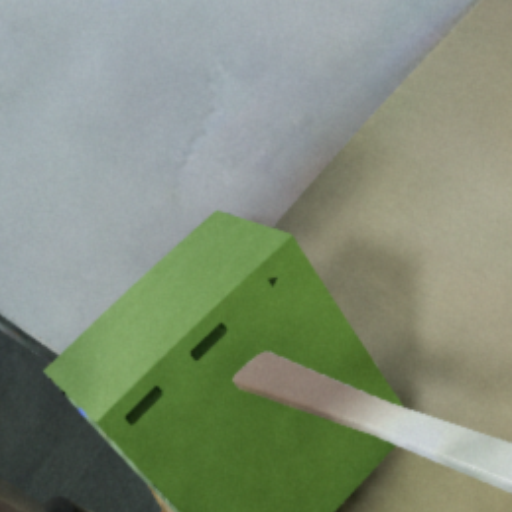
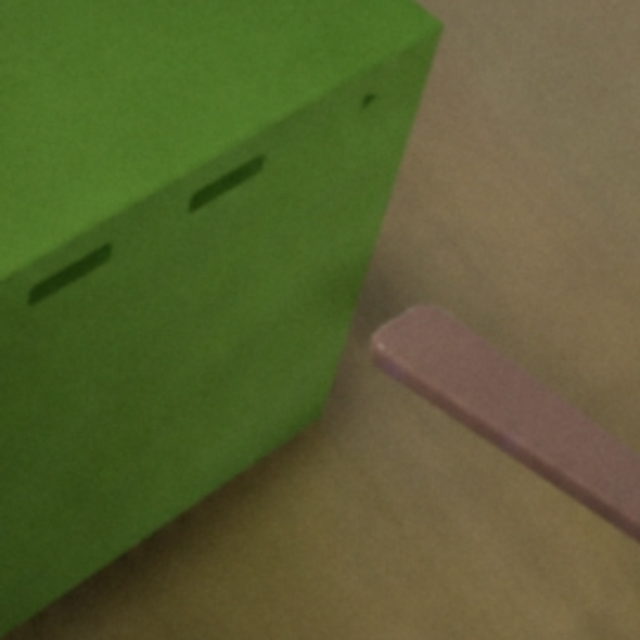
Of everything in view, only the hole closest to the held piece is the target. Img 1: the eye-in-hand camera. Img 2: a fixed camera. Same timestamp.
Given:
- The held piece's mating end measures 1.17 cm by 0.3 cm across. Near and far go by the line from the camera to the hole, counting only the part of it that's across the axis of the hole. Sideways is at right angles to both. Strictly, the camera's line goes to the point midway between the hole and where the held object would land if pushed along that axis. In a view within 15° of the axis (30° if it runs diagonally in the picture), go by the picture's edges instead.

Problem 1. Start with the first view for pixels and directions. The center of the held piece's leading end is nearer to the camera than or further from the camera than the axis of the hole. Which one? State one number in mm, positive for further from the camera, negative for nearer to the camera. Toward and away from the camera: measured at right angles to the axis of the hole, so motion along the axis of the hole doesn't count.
-3.3
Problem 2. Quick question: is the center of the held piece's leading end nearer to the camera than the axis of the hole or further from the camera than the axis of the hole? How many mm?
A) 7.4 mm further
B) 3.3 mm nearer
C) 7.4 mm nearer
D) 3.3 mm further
B
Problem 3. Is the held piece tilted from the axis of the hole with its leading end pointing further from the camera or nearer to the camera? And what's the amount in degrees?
6° further
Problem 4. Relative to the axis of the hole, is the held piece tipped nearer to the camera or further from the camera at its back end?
nearer
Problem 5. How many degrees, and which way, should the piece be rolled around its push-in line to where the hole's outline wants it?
5° counterclockwise.
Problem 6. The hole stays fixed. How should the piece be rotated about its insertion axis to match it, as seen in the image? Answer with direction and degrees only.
counterclockwise 5 degrees
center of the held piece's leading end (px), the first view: [249, 368]
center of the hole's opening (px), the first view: [208, 341]
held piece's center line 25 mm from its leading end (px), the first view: [297, 386]
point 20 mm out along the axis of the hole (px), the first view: [243, 361]
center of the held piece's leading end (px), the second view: [392, 325]
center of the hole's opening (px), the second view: [226, 182]
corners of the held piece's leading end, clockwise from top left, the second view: [364, 334], [425, 296], [420, 316], [359, 354]
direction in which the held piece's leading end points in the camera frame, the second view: [-0.75, -0.53, 0.39]
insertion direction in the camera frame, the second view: [-0.71, -0.63, 0.32]
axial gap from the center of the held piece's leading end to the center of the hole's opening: 28.7 mm
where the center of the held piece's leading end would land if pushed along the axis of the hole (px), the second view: [220, 172]
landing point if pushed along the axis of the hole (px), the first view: [198, 338]
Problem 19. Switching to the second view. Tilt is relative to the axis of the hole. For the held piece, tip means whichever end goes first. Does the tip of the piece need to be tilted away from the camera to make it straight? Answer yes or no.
no
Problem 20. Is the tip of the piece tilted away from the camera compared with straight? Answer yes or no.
yes
